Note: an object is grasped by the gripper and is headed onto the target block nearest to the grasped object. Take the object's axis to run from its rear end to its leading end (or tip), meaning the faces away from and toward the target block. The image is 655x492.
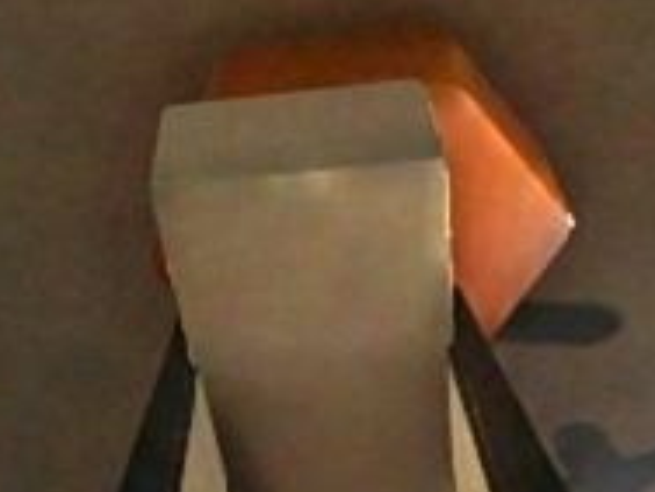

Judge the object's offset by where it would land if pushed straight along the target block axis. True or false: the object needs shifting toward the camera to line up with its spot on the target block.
True
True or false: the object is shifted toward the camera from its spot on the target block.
False
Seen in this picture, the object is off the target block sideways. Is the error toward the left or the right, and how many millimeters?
Toward the left, 5.5 mm
